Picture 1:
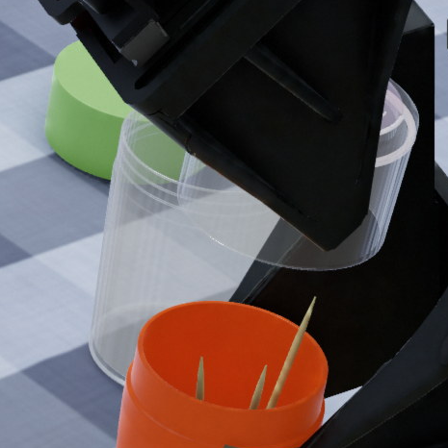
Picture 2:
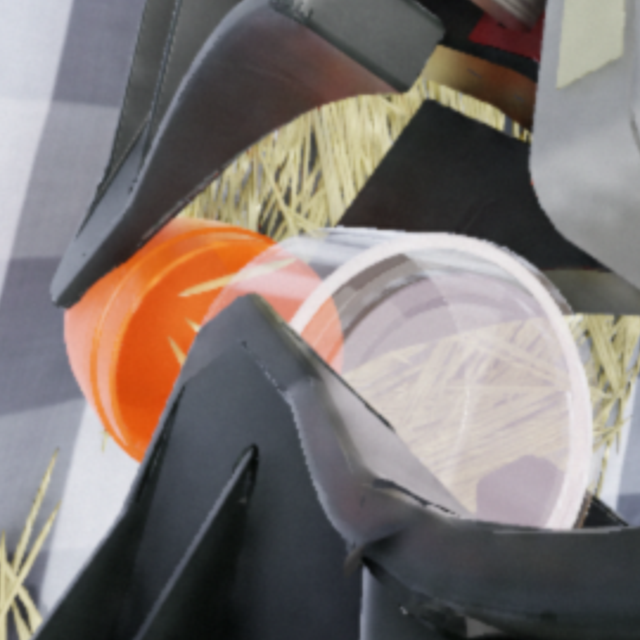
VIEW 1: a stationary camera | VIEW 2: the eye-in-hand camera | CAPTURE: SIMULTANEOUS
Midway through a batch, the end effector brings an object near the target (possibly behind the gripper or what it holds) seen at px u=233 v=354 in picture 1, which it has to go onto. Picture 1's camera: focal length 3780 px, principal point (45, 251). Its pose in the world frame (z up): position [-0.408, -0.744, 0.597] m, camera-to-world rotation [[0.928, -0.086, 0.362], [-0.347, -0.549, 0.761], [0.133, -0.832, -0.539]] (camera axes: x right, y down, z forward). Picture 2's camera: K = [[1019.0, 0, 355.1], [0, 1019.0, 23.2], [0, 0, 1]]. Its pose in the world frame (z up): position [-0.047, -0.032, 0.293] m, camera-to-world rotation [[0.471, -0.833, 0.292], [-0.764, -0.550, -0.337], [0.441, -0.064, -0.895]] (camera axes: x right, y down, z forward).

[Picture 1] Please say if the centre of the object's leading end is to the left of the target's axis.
No
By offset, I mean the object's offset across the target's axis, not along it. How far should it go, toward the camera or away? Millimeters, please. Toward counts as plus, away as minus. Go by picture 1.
+3 mm
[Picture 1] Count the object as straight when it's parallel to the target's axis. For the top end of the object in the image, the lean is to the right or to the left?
right
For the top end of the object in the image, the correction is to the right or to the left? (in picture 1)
left
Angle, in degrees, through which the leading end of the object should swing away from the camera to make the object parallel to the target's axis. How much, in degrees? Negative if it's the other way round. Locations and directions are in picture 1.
2
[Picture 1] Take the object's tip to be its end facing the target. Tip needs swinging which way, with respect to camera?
Away from the camera.
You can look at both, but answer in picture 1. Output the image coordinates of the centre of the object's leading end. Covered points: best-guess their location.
(280, 213)
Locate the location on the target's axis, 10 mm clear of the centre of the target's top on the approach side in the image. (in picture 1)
(240, 318)
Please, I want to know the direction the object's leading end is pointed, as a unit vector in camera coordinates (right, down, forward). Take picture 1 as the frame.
[-0.20, 0.84, 0.51]
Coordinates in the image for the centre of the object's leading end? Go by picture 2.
(334, 391)
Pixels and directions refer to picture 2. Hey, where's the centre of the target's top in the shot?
(233, 364)
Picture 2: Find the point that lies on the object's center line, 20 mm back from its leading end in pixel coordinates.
(403, 420)
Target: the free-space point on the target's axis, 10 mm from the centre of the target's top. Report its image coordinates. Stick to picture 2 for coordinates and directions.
(252, 378)
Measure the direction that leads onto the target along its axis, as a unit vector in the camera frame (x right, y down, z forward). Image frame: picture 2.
[-0.44, 0.06, 0.90]
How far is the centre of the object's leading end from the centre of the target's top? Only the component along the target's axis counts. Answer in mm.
38 mm
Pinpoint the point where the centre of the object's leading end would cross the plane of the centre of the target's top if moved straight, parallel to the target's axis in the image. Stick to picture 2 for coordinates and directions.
(246, 337)
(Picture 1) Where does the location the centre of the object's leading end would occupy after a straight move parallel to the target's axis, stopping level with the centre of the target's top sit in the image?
(252, 351)
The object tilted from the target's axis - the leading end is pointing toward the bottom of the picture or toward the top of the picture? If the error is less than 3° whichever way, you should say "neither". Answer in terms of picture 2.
Down
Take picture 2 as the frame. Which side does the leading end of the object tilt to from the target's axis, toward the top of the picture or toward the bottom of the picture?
Down
